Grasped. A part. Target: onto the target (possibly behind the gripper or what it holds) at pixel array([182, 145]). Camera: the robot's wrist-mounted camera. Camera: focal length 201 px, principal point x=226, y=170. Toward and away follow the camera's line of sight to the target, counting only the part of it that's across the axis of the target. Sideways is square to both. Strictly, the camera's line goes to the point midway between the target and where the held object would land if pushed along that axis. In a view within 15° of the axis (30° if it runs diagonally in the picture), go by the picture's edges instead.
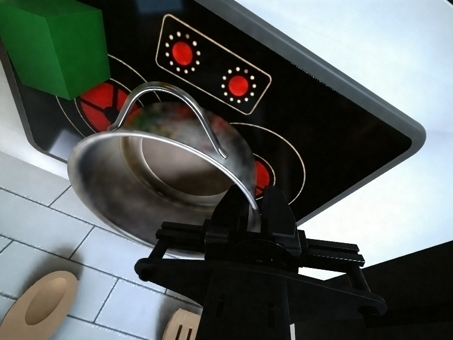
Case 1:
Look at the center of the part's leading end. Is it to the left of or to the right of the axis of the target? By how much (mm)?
Right, 12 mm
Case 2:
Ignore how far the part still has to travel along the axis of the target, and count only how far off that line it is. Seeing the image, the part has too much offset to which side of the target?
The right
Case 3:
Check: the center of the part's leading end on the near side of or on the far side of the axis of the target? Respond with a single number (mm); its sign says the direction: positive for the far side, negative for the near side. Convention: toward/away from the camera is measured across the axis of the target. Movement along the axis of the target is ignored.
7
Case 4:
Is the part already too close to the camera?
No
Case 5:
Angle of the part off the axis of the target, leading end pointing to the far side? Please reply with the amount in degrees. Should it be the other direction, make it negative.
0
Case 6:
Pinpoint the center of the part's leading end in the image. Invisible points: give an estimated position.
x=190, y=162
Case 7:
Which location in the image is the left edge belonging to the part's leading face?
x=133, y=132
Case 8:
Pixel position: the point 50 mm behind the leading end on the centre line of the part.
x=165, y=211
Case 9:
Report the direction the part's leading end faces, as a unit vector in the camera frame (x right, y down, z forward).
[0.19, -0.66, 0.73]
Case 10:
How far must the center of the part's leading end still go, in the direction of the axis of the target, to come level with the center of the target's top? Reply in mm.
5 mm
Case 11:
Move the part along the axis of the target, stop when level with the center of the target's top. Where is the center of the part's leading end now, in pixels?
x=192, y=158
